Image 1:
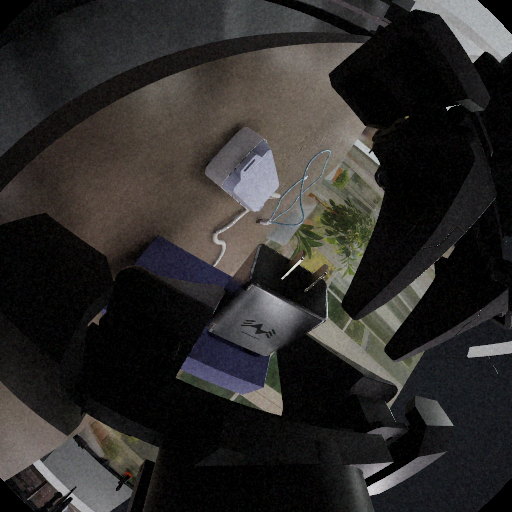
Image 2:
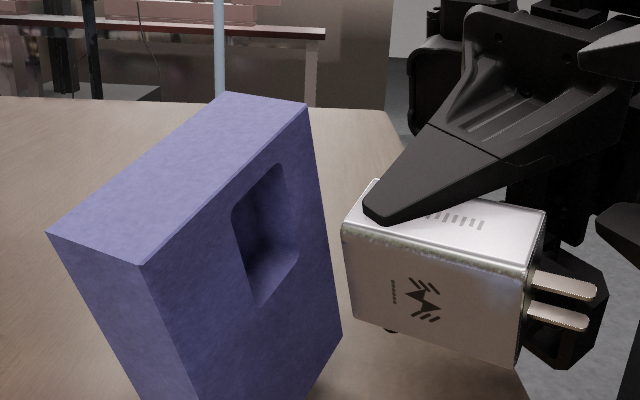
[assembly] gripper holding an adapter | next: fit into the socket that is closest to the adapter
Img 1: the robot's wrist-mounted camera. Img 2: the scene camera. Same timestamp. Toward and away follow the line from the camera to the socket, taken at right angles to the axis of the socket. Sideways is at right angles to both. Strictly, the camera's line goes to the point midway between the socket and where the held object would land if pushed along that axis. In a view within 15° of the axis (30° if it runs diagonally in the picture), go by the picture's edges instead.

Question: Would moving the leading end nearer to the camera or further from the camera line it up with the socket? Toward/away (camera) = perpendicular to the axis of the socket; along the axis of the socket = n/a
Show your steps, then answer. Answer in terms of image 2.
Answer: Image 2: leading end at (363, 249), socket at (268, 237)
Image 1: leading end at (242, 326), socket at (237, 331)
Let g be the gap along the axis, d the offset away from image 2's camera, and s the offset downward in image 2
s ≈ -4.7 mm
In image 2 it looks 30.5 mm out along the axis: 0.86 g + 0.51 d + 0.01 s = 30.5
In image 1 it looks 4.1 mm out along the axis: 0.57 g - 0.77 d + 0.3 s = 4.1
Solving: g = 27.6 mm, d = 13.3 mm
Answer: Nearer
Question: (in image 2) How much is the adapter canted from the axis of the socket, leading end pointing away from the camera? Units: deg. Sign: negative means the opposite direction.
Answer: 0
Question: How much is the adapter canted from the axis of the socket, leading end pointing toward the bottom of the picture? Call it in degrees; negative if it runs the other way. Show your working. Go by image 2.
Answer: Leading end at (363, 249)
50 mm back along its center line: (523, 291)
If it were straight, that would be at (523, 293)
The difference has a component of 2.4 px toward the top of the picture
At about 3.53 px/mm, that's 2.4 / 3.53 = 0.7 mm
Its rear end leans asin(0.7 / 50) = 1° that way, so its leading end points toward the bottom of the picture
Answer: 1
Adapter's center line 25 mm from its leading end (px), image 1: (263, 308)
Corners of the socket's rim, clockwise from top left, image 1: (217, 303), (266, 327), (259, 358), (205, 334)
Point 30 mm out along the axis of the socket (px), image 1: (257, 313)
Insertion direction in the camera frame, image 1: [-0.48, 0.61, 0.63]
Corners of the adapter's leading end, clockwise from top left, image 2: (375, 172), (384, 266), (352, 322), (336, 226)
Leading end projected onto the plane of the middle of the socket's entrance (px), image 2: (291, 228)
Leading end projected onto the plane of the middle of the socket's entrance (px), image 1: (225, 341)
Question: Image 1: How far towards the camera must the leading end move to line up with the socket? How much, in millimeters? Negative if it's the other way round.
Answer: -14.0
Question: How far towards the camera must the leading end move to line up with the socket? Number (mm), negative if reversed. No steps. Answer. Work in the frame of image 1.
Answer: -14.0
